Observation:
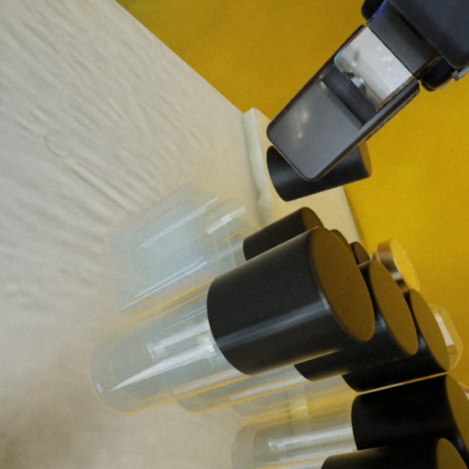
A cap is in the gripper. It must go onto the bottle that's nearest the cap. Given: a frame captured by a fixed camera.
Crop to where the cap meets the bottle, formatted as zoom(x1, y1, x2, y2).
zoom(160, 20, 390, 250)
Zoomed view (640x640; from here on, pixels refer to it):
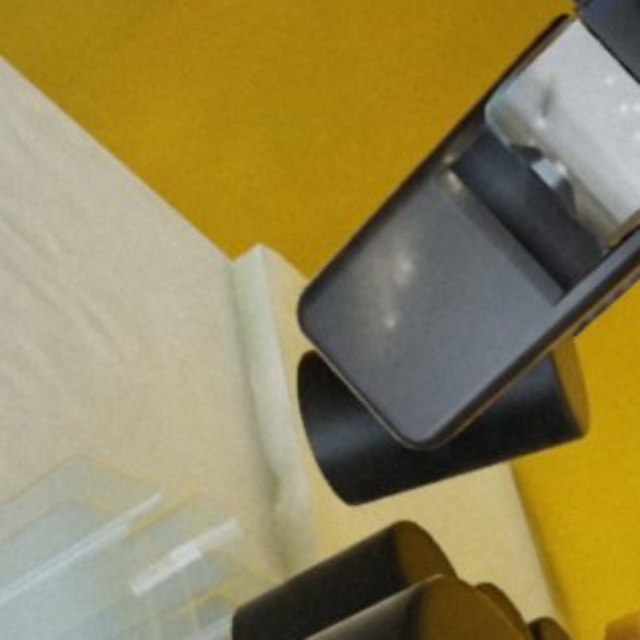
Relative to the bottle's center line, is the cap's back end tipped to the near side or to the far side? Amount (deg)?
1° to the far side
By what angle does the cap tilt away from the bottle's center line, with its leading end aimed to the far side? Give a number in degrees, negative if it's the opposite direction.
-1
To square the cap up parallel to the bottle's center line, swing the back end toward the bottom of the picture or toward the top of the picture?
up
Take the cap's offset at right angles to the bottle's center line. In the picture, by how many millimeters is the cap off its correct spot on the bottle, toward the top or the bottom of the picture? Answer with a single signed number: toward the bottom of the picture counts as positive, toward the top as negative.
-4.1 mm
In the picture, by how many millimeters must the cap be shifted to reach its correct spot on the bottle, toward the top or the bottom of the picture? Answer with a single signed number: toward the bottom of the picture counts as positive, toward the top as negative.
+4.1 mm
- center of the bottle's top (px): [218, 535]
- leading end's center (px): [334, 428]
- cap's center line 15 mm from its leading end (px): [454, 387]
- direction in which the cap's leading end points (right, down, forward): [-0.85, 0.24, 0.47]
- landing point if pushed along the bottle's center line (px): [205, 506]
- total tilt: 12°
